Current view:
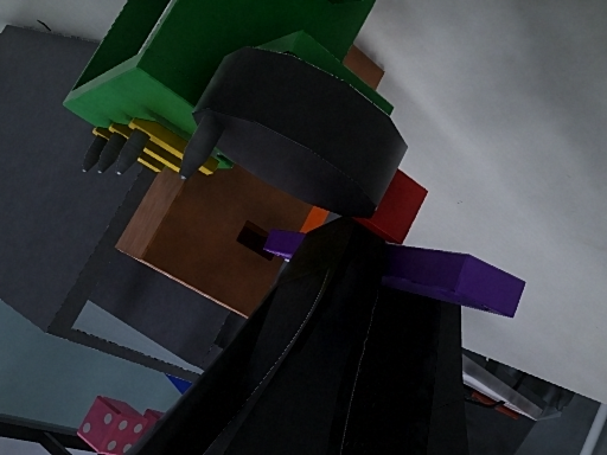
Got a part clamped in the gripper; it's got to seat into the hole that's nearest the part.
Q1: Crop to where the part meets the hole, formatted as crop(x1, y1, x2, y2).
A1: crop(180, 180, 320, 320)
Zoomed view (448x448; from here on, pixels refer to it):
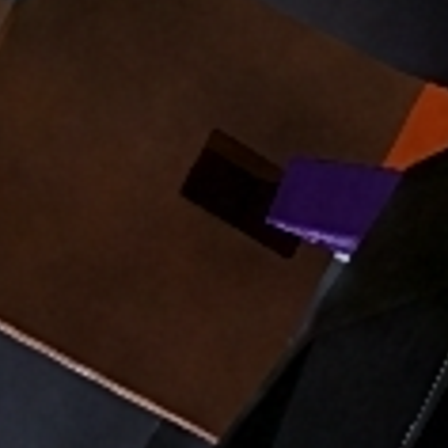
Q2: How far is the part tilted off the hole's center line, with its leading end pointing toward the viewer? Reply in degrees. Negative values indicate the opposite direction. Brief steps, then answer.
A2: If it were straight, the part would be seen about 29° from end-on
It's seen about 22° from end-on
Its tail end leans 29 - 22 = 7° toward the viewer, so its leading end points away from the viewer
Answer: -7
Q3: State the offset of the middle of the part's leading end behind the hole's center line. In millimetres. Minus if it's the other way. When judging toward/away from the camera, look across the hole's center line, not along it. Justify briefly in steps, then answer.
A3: Leading end at (339, 214), hole at (253, 194)
Gap along the axis ≈ 8.8 mm
Pushed straight in, it lands at (293, 202)
Its miss has a component of 40.7 px away from the viewer
Scale that way ≈ 10.15 px/mm
Offset = 40.7 / 10.15 = 4.0 mm
Answer: +4.0
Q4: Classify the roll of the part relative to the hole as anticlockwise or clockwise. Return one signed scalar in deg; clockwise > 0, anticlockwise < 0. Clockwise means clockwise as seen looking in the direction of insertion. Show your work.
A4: Across its leading end, its midline runs from (325, 247) to (352, 181)
Matched to the hole, that would run from (322, 245) to (355, 183)
So it's rolled about 7° anticlockwise
Answer: -7
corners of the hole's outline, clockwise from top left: (214, 126), (325, 195), (290, 261), (177, 193)
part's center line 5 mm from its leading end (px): (360, 218)
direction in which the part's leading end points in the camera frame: [-0.39, -0.04, 0.92]
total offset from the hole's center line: 4.0 mm
